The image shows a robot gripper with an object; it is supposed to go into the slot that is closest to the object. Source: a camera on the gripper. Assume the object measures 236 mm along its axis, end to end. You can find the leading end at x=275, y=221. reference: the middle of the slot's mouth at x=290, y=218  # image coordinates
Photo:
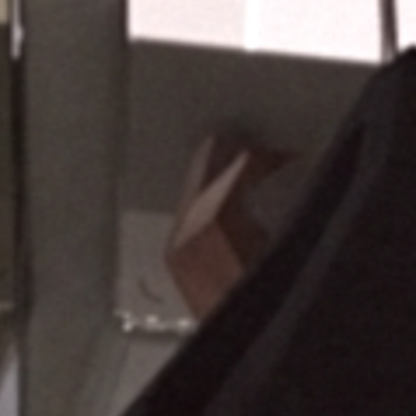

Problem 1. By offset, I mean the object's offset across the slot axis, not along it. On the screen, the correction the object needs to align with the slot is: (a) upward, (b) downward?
(a) upward

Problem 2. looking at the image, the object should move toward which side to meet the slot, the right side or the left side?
the right side

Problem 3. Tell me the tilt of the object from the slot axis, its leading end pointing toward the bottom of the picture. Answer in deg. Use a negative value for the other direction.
9

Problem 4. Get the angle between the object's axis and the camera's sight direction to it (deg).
33°

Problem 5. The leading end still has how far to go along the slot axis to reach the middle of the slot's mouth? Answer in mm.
3 mm

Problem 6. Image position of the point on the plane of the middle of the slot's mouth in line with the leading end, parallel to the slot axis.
x=271, y=223

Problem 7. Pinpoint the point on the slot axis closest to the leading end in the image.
x=294, y=215

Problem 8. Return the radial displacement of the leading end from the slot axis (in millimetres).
5 mm
